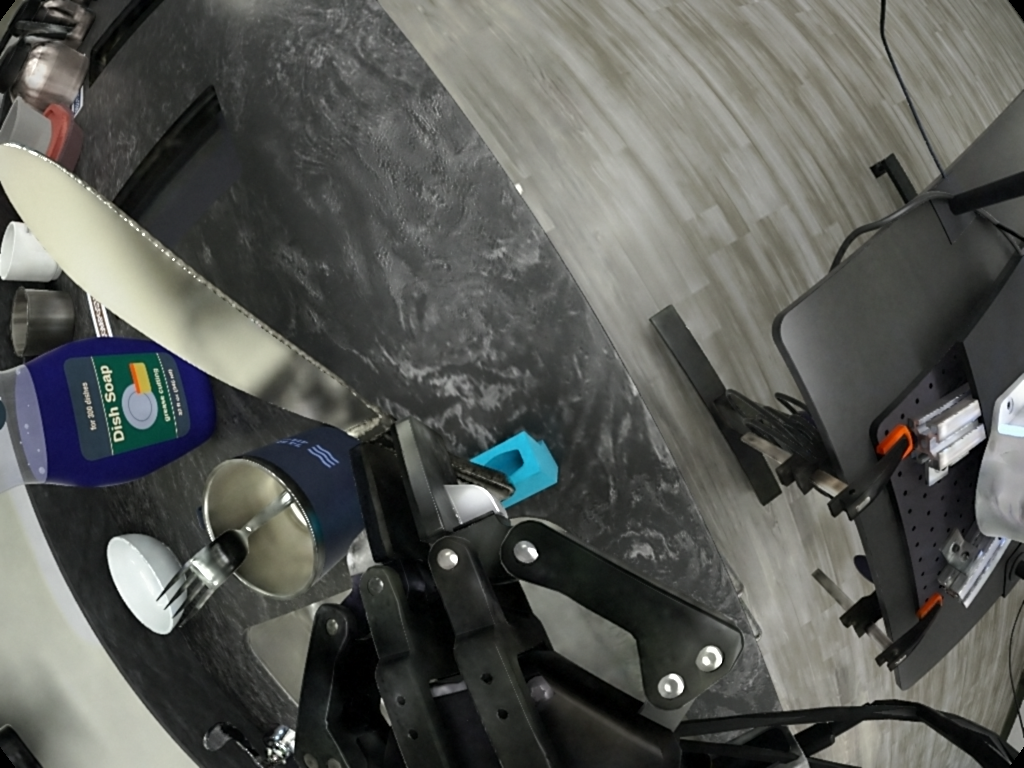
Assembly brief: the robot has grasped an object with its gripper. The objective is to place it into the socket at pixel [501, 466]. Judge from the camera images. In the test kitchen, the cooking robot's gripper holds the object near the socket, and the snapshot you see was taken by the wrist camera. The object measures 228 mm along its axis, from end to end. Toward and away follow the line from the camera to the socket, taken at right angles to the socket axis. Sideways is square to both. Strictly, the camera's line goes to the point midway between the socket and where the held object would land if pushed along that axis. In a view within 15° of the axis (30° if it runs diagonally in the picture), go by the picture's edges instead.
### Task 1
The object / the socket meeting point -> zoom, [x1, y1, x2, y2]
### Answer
[390, 410, 570, 590]
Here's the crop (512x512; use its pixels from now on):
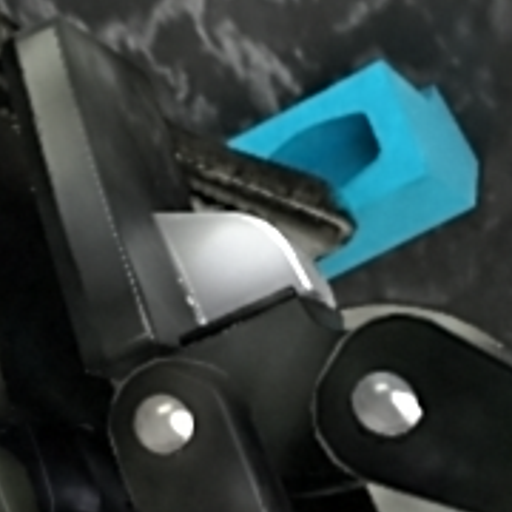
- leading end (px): (323, 240)
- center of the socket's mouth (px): (316, 162)
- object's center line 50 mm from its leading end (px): (204, 180)
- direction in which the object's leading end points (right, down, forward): [0.33, 0.40, 0.86]
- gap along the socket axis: 12 mm
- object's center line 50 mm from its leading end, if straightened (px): (184, 173)
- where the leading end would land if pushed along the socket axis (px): (349, 253)

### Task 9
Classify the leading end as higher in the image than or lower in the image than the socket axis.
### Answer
lower

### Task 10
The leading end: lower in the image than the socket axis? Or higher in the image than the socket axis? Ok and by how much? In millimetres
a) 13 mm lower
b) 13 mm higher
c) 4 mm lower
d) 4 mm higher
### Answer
a

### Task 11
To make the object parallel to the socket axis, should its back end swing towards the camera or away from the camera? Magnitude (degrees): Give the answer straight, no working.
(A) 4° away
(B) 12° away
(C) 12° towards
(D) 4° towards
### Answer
A

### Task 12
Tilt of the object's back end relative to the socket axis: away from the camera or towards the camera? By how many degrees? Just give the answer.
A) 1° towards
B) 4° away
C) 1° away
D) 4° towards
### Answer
D

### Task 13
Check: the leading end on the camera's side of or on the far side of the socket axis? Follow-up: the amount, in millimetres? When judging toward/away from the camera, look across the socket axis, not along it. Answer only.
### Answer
camera's side, 16 mm

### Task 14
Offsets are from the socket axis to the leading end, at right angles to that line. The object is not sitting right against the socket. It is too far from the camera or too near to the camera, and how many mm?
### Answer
Too near to the camera, by 16 mm.
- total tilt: 4°
